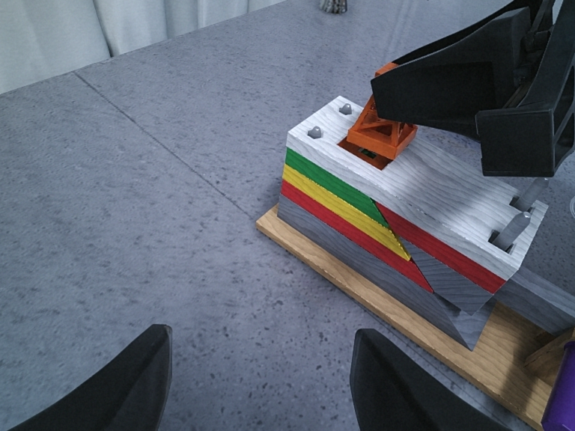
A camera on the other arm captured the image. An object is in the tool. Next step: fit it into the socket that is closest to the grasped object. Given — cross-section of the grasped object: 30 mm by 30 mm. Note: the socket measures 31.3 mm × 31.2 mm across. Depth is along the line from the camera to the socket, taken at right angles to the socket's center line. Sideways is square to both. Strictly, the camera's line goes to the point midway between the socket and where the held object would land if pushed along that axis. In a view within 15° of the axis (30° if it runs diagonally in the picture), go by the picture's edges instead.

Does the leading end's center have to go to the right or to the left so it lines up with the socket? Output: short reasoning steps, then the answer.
Leading end at [380, 139], socket at [372, 144]
Gap along the axis ≈ 4.6 mm
Pushed straight in, it lands at [378, 146]
Its miss has a component of 6.8 px to the right
Scale that way ≈ 1.71 px/mm
Offset = 6.8 / 1.71 = 4.0 mm
=> Left

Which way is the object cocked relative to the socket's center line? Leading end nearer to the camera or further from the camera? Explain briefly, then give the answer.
If it were straight, the object would be seen about 54° from end-on
It's seen about 59° from end-on
Its tail end leans 59 - 54 = 5° further from the camera, so its leading end points nearer to the camera
=> Nearer

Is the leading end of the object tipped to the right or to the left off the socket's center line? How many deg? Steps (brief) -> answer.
Leading end at [380, 139]
10 mm back along its center line: [384, 124]
If it were straight, that would be at [385, 125]
The difference has a component of 1.8 px to the left
At about 1.8 px/mm, that's 1.8 / 1.8 = 1.0 mm
Its tail end leans asin(1.0 / 10) = 6° that way, so its leading end points to the right
=> 6° right

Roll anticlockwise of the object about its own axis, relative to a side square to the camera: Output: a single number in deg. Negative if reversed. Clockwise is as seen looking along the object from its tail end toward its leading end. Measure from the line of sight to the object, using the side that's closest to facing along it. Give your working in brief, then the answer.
Across its leading end, its midline runs from [358, 131] to [404, 149]
Square to the camera, that would run from [355, 134] to [406, 145]
So it's rolled about 19° clockwise
=> -19

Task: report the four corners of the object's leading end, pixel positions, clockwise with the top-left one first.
[345, 141], [369, 121], [414, 138], [393, 161]

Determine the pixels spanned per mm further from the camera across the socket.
1.0

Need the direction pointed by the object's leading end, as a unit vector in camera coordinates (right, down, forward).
[-0.05, 0.73, 0.68]

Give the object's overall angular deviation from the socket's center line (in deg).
7
